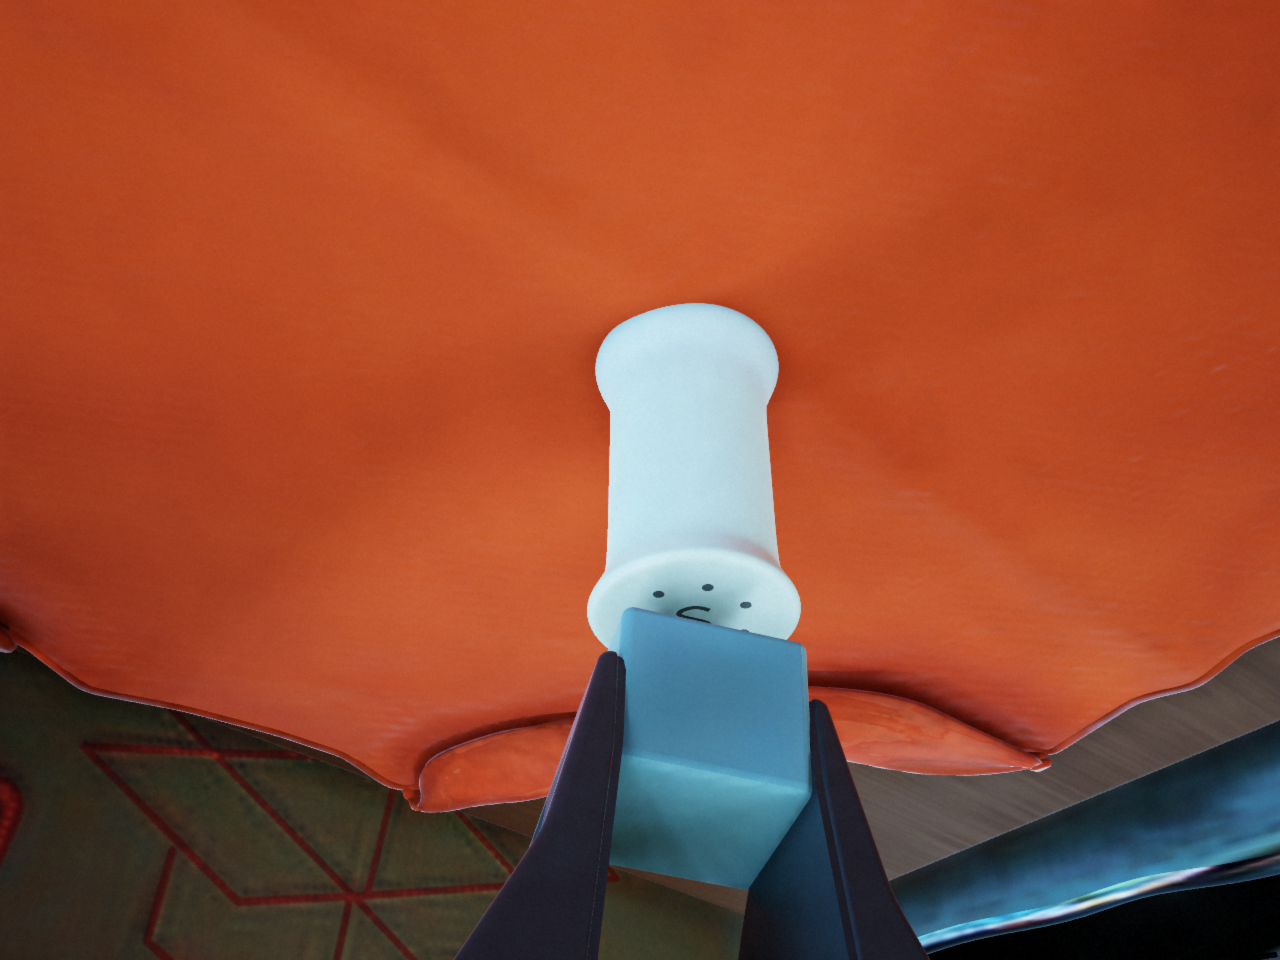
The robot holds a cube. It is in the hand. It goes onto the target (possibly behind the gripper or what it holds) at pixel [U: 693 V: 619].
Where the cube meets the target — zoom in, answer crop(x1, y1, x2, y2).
crop(460, 490, 900, 930)
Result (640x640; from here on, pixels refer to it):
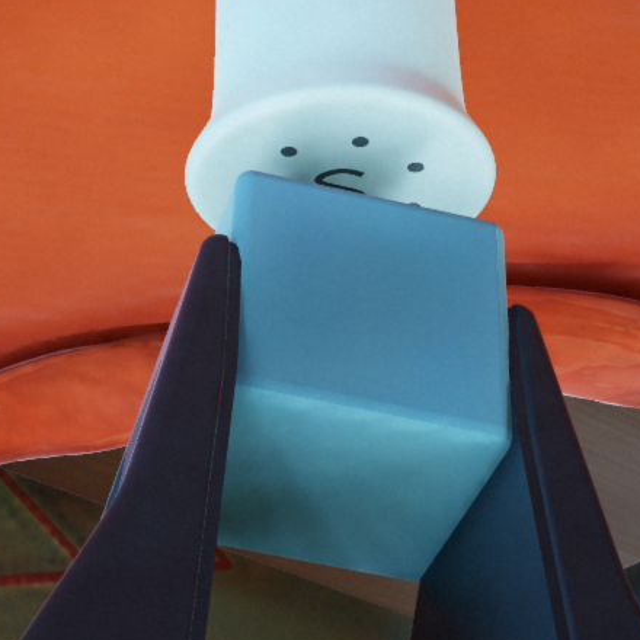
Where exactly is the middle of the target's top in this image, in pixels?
(340, 188)
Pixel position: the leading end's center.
(337, 270)
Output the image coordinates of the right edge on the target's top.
(497, 185)
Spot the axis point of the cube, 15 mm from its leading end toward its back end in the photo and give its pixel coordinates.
(332, 411)
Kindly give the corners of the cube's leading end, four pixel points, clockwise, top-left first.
(239, 160), (507, 218), (424, 369), (178, 319)
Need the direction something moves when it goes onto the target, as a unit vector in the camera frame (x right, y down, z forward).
[0.01, -0.77, 0.64]
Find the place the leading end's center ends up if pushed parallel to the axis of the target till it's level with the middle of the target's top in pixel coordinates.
(335, 176)
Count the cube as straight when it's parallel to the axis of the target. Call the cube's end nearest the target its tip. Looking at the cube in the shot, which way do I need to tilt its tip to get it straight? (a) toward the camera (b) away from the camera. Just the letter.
a
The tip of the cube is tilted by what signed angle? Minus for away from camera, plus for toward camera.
-7.3°
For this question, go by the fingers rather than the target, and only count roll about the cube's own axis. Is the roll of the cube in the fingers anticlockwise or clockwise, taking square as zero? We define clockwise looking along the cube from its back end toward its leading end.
anticlockwise
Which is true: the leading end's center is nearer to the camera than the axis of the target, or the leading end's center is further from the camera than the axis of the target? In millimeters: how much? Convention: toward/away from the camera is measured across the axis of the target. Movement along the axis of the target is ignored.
nearer, 2 mm
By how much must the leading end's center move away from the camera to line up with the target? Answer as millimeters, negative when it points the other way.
2
